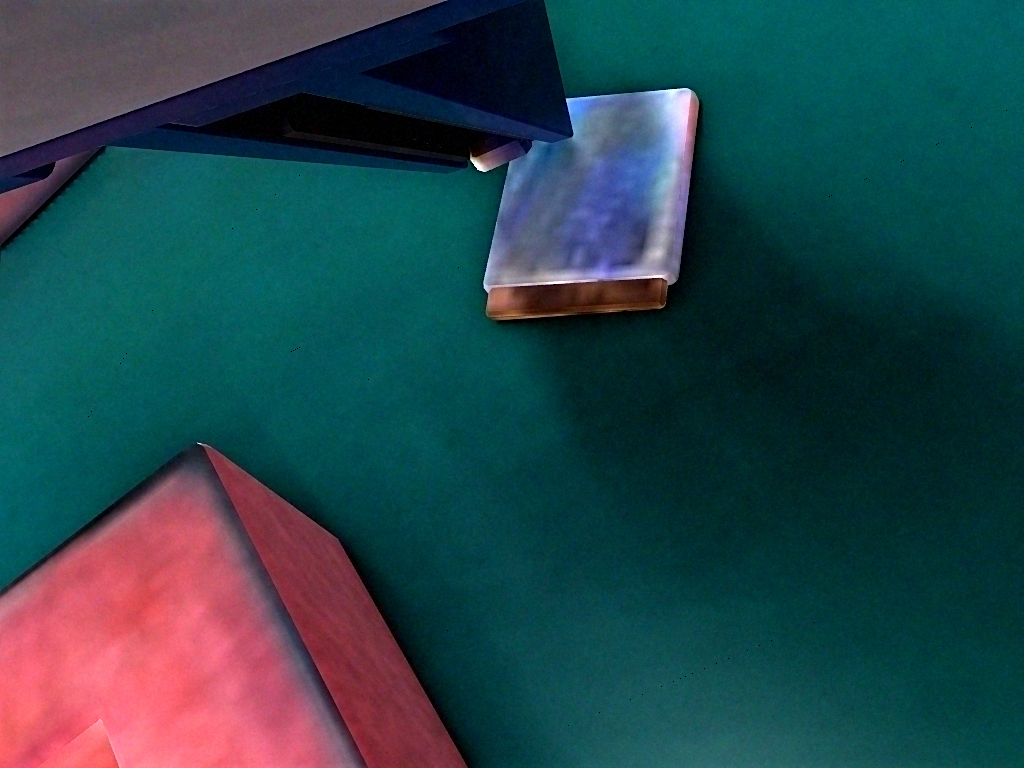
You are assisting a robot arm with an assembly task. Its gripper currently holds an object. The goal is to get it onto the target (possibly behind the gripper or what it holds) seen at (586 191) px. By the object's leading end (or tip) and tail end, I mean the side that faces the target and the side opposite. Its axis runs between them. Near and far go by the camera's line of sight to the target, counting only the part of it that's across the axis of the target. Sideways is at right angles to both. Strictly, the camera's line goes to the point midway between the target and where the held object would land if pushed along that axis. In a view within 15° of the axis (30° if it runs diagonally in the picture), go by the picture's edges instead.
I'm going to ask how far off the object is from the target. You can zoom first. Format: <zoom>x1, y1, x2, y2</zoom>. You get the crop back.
<zoom>270, 0, 870, 600</zoom>
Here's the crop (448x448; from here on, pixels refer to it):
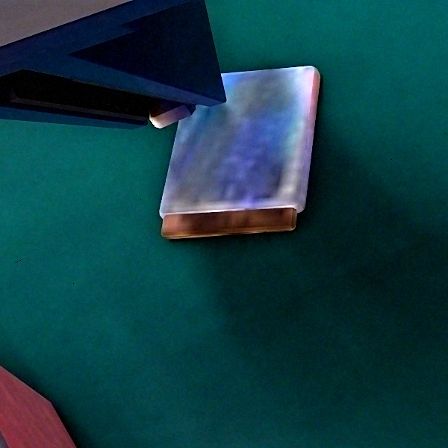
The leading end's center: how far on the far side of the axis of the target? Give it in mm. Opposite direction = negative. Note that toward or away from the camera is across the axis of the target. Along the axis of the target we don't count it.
7.3
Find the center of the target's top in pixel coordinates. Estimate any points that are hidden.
(236, 143)
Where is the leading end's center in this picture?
(172, 96)
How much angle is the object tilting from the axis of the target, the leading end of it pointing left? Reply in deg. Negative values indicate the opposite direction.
-1
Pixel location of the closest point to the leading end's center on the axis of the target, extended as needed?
(211, 103)
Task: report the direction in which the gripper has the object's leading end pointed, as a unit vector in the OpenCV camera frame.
[0.43, 0.47, 0.77]
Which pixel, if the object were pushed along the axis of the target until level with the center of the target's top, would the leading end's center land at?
(198, 135)
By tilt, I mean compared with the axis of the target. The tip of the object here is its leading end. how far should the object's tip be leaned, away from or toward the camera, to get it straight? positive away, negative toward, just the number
+3°
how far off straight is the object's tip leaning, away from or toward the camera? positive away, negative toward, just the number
-3°
